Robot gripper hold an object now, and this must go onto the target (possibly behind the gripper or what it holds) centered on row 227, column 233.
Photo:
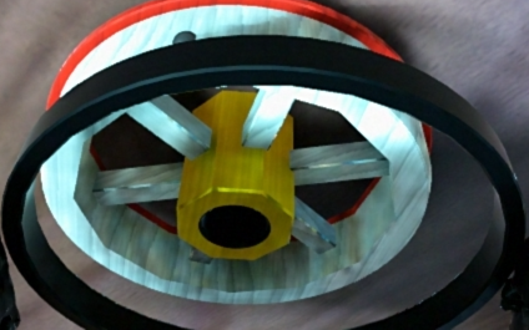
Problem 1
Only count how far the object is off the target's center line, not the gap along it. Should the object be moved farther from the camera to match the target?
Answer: Yes
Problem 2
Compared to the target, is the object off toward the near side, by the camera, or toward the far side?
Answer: Toward the near side, 6.6 mm.
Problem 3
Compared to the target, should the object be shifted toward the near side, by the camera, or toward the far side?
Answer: Toward the far side, 6.6 mm.
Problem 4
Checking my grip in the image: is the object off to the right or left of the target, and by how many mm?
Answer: Right, 4.8 mm
